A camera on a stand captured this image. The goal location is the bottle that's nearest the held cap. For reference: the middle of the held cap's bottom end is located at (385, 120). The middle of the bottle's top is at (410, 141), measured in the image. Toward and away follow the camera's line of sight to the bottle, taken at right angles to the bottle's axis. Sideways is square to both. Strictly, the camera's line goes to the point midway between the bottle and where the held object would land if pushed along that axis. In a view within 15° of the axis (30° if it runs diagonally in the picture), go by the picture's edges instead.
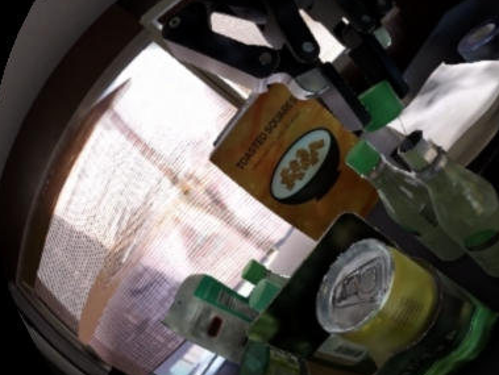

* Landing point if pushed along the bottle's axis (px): (410, 145)
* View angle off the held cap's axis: 78°
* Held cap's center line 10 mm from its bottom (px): (375, 105)
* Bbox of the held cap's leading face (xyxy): [365, 107, 405, 133]
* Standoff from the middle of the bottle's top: 2.14 cm
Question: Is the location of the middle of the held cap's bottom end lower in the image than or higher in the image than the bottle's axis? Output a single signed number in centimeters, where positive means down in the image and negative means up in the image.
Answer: 0.15
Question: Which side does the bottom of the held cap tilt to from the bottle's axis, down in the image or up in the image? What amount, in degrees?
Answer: 12° down
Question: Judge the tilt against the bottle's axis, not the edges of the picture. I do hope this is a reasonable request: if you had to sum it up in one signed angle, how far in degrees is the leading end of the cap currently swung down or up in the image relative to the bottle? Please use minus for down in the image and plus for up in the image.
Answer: -12°
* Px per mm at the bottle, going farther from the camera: 0.7
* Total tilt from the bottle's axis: 13°
